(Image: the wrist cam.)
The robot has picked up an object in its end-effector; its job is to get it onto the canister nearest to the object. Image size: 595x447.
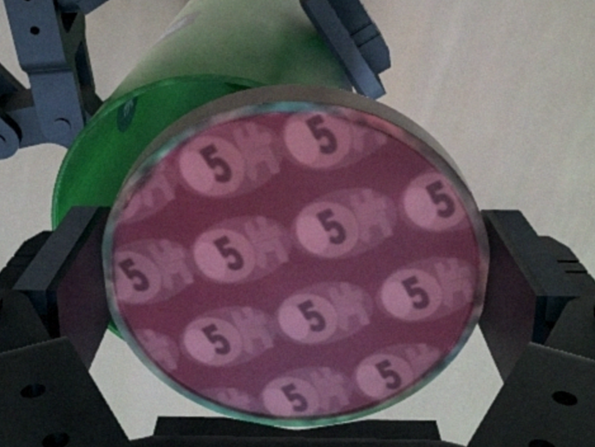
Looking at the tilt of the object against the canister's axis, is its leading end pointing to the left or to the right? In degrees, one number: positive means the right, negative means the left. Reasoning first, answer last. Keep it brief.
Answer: Leading end at (294, 257)
10 mm back along its center line: (293, 288)
If it were straight, that would be at (293, 284)
The difference has a component of 0.8 px to the right
At about 5.56 px/mm, that's 0.8 / 5.56 = 0.1 mm
Its rear end leans asin(0.1 / 10) = 1° that way, so its leading end points to the left
Final answer: -1
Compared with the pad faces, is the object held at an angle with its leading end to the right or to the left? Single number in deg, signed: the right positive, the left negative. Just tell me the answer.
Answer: 0
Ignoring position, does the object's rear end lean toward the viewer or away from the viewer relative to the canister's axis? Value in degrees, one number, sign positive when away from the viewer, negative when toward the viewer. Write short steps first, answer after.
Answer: If it were straight, the object would be seen about 29° from end-on
It's seen about 33° from end-on
Its rear end leans 33 - 29 = 4° away from the viewer, so its leading end points toward the viewer
Final answer: 4
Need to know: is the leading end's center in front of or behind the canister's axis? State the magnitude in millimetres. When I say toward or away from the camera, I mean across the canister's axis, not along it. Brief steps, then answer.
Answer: Leading end at (294, 257), canister at (212, 234)
Gap along the axis ≈ 9.2 mm
Pushed straight on, it lands at (294, 235)
Its miss has a component of 9.1 px toward the viewer
Scale that way ≈ 4.41 px/mm
Offset = 9.1 / 4.41 = 2.1 mm
Final answer: In front, 2.1 mm
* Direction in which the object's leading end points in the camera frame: [0.03, -0.43, 0.90]
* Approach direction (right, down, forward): [0.03, -0.36, 0.93]
